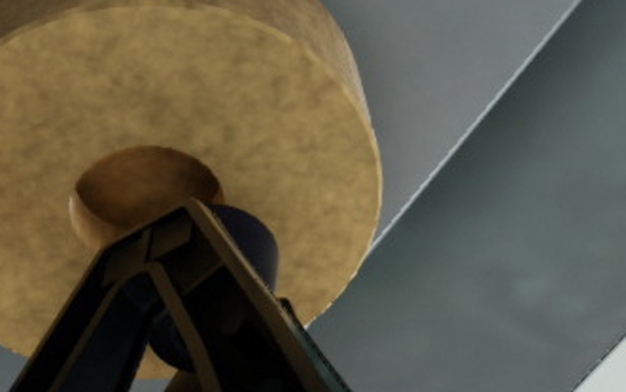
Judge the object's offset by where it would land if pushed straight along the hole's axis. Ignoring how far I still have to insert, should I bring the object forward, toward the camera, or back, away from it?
I should bring it forward.
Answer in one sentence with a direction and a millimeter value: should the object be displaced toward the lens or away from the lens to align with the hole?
It should be displaced 2.6 mm toward the lens.
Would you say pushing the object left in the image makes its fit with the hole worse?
No
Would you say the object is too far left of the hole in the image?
No
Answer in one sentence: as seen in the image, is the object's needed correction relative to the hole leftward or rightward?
Its needed correction is leftward.
